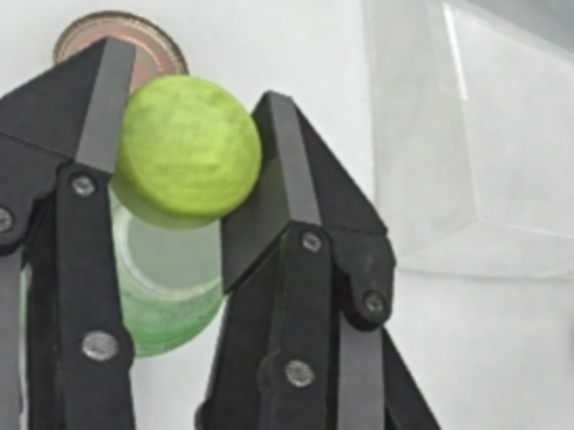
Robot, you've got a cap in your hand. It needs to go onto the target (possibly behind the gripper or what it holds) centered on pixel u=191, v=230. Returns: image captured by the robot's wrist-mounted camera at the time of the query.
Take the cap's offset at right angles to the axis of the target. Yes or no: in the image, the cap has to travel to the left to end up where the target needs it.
No

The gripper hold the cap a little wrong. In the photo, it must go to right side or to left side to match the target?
Right side

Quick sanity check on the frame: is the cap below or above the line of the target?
Above
